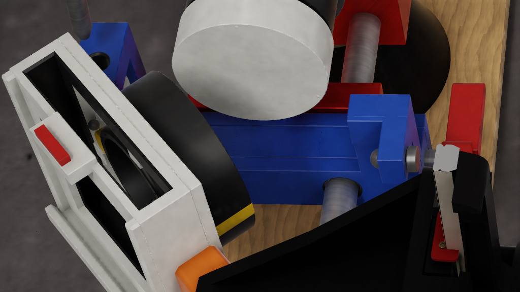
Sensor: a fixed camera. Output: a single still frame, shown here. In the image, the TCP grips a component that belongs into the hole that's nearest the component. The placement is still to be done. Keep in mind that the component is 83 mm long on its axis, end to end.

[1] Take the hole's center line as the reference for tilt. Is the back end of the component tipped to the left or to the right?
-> right

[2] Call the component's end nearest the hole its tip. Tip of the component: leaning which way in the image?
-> Left

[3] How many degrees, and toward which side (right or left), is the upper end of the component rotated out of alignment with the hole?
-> 5° to the right

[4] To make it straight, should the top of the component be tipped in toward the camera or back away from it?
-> It should be tipped 3 degrees back away from the camera.

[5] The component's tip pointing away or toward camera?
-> away

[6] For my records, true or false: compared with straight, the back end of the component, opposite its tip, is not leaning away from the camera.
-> True

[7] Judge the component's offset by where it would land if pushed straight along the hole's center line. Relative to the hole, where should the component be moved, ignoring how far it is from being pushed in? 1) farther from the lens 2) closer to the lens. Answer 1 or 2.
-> 2

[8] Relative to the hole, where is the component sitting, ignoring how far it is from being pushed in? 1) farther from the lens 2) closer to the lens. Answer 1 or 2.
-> 1

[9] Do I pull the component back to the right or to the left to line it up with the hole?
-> right

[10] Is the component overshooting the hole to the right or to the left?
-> left

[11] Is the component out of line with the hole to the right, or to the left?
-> left
